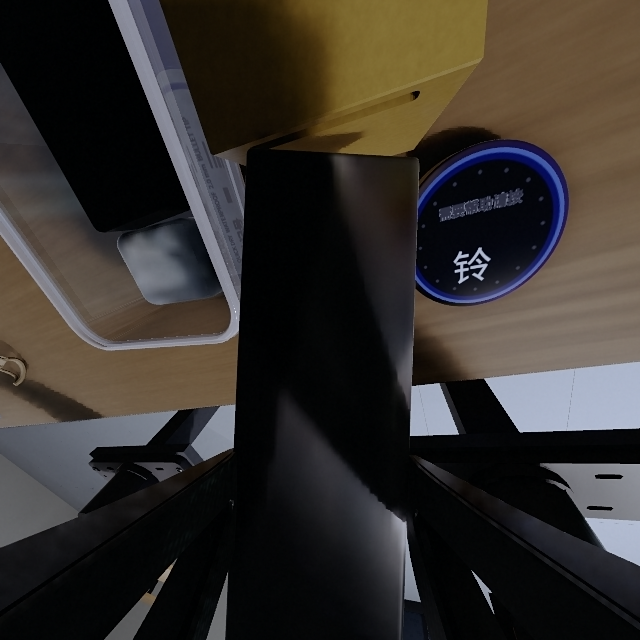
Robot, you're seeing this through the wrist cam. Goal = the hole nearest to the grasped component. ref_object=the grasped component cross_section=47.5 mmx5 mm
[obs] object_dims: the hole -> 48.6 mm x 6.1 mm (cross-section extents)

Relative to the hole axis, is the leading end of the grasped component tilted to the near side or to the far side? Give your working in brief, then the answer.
If it were straight, the grasped component would be seen about 79° from end-on
It's seen about 53° from end-on
Its back end leans 79 - 53 = 26° to the near side, so its leading end points to the far side
Answer: far side
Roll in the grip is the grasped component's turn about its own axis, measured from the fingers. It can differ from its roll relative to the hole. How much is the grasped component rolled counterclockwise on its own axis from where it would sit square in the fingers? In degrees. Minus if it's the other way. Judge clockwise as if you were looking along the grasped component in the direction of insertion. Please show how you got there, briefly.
Across its leading end, its midline runs from (248, 151) to (417, 161)
Square in the fingers, that would run from (248, 152) to (418, 159)
So it's rolled about 1° clockwise
Answer: -1
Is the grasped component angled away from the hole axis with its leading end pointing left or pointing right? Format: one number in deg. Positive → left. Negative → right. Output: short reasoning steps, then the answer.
Leading end at (333, 156)
50 mm back along its center line: (326, 335)
If it were straight, that would be at (356, 316)
The difference has a component of 27.8 px left
At about 3.09 px/mm, that's 27.8 / 3.09 = 9.0 mm
Its back end leans asin(9.0 / 50) = 10° that way, so its leading end points right
Answer: -10
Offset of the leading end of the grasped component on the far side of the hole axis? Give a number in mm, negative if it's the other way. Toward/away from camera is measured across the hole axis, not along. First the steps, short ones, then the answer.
Leading end at (333, 156), hole at (326, 125)
Gap along the axis ≈ 8.4 mm
Pushed straight in, it lands at (328, 118)
Its miss has a component of 6.7 px to the near side
Scale that way ≈ 1.37 px/mm
Offset = 6.7 / 1.37 = 4.9 mm
Answer: -4.9
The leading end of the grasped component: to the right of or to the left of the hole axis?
right
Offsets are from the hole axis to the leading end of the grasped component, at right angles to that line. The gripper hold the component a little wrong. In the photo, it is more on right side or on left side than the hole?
Right side
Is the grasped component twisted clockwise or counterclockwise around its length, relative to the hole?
clockwise
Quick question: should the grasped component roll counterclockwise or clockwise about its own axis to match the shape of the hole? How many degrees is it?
counterclockwise, 15°
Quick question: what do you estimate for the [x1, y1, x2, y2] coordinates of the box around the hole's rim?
[246, 88, 421, 153]
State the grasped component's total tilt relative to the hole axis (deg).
29°
